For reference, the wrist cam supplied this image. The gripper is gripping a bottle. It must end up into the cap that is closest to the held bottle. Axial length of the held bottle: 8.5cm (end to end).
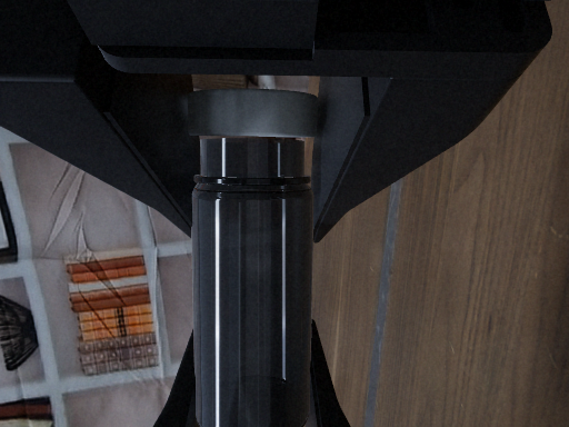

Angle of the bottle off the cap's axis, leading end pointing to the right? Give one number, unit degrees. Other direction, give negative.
0
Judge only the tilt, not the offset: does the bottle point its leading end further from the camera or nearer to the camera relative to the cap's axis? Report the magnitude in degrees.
3° further
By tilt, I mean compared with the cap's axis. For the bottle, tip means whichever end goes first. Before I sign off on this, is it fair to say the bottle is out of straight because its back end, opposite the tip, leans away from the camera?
No
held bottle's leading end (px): (253, 140)
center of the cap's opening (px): (253, 136)
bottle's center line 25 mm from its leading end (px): (253, 225)
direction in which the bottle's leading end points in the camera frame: [0.01, -0.99, -0.13]
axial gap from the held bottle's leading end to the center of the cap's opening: 1 mm
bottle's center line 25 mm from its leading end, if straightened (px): (253, 224)
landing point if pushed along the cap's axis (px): (253, 136)
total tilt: 3°
